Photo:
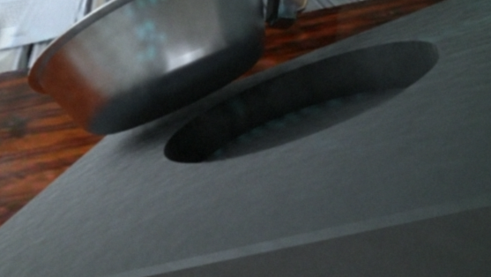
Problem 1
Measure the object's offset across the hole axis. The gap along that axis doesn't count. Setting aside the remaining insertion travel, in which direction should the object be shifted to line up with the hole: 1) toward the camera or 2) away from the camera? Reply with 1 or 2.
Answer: 1
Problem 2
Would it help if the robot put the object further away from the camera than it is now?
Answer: No
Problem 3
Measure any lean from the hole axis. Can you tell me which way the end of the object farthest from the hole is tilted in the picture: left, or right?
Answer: Left
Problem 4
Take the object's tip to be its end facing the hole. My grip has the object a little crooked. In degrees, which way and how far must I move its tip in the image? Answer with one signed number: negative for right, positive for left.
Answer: 2°
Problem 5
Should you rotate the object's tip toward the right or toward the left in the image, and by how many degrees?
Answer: Toward the left, 2°
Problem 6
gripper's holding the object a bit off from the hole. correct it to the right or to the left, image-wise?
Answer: to the right
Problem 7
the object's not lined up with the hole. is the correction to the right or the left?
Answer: to the right
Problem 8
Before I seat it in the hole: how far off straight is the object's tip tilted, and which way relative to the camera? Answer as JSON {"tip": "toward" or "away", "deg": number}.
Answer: {"tip": "toward", "deg": 15}
